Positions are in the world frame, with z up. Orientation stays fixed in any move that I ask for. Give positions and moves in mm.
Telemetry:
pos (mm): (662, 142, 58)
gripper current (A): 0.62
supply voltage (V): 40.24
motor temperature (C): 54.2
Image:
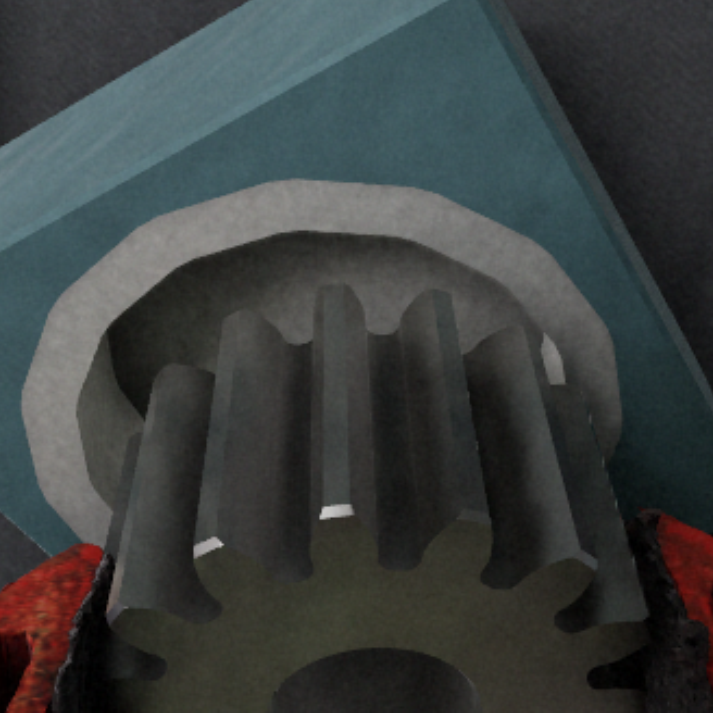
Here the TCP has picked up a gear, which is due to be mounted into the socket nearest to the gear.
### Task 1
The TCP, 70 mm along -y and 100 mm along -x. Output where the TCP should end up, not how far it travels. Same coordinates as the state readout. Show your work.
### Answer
Now at (662, 142, 58)
Move by (-100, -70, 0)
x: 662 - 100 = 562
y: 142 - 70 = 72
z: 58 + 0 = 58
=> (562, 72, 58)
